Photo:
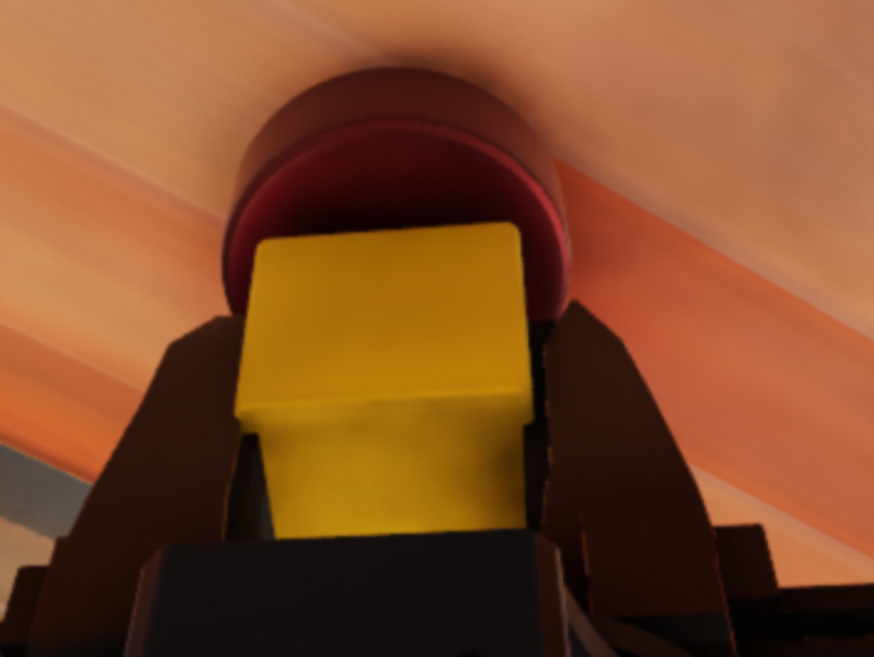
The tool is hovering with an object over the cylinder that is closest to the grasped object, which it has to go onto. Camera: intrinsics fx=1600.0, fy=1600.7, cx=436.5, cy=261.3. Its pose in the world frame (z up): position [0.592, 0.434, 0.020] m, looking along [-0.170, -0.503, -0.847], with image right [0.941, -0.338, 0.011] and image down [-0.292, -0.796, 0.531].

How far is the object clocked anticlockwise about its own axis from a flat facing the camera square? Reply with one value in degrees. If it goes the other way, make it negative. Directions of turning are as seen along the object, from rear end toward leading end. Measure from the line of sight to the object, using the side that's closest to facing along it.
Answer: 6

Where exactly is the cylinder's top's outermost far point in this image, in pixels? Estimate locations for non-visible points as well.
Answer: (393, 419)

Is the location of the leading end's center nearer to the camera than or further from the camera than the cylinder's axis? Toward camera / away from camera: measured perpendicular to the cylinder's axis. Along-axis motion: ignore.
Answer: Further

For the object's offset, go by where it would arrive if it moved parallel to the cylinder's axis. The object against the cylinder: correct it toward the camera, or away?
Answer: toward the camera

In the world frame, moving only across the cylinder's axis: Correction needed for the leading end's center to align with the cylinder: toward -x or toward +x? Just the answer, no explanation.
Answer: +x

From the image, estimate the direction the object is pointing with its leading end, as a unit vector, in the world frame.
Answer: [0.04, 0.09, -1.00]

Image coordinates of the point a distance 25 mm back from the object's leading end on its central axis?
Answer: (395, 476)

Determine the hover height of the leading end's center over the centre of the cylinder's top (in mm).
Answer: 5 mm

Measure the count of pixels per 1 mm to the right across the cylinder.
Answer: 8.4

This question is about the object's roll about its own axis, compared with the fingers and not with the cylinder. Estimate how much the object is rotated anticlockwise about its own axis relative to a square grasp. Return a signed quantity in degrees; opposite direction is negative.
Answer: 2

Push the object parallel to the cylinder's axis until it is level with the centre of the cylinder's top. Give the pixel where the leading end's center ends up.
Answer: (398, 302)

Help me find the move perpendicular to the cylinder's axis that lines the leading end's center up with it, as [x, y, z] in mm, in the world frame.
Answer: [0.7, 3.0, 0.0]

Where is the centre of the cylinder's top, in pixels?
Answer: (396, 281)

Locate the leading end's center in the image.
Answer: (398, 324)

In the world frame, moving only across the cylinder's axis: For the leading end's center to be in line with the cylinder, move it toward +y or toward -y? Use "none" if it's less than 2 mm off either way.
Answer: +y

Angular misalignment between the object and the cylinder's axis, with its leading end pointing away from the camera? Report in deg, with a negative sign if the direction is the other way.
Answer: -5

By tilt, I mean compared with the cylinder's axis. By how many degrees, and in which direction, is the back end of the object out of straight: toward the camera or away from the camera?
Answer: 5°, away from the camera

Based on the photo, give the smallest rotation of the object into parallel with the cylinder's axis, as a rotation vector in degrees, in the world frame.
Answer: [-5, 2, 0]

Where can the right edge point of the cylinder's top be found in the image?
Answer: (570, 284)
